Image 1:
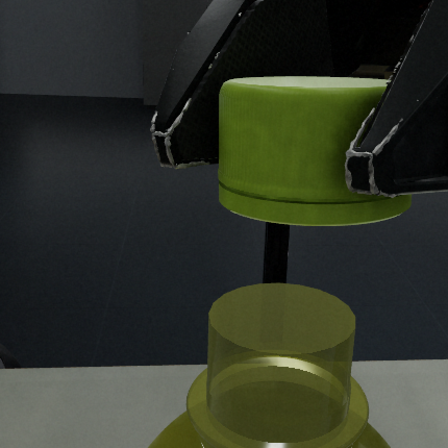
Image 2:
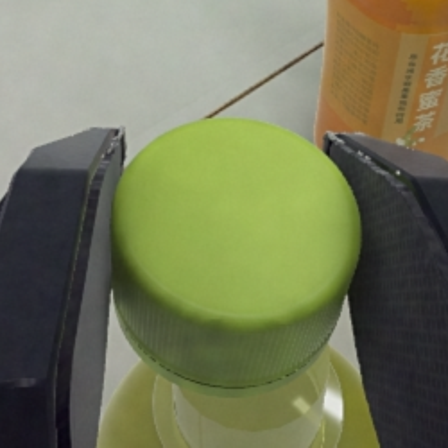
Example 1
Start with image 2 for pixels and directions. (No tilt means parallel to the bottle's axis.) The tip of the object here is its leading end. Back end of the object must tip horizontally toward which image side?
Left
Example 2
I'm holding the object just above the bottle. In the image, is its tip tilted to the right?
No
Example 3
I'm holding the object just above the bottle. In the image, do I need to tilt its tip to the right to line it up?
Yes
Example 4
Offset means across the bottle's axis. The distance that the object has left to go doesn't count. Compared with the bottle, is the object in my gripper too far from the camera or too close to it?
It's too close to the camera.
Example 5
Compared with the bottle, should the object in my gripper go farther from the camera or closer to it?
It should go farther from the camera.
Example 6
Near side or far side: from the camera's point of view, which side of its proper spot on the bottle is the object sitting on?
Near side
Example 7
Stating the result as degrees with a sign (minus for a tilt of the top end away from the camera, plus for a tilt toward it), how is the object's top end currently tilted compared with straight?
+2.4°
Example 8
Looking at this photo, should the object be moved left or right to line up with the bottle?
It should be moved right.
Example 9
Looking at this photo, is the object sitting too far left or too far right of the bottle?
It's sitting too far left.
